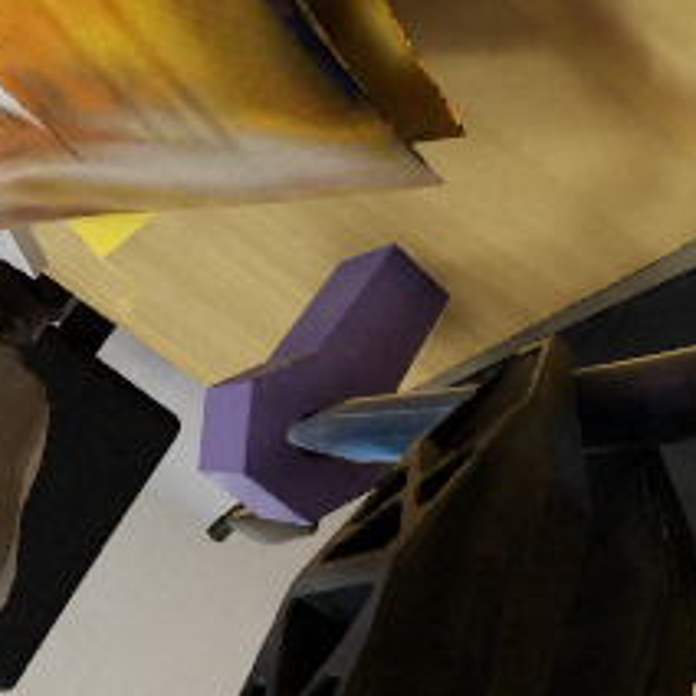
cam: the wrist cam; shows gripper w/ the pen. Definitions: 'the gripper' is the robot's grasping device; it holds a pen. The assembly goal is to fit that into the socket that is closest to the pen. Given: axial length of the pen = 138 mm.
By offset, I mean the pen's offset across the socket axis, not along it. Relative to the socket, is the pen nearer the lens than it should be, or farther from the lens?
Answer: Nearer
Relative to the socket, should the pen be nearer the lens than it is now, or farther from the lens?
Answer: Farther
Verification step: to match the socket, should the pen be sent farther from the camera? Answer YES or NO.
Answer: YES
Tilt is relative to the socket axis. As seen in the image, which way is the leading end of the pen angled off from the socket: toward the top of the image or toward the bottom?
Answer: bottom
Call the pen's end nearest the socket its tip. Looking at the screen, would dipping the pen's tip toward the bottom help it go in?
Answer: No
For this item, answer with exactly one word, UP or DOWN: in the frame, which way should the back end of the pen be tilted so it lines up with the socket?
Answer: DOWN
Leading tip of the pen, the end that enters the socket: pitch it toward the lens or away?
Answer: Away
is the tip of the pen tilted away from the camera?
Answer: no
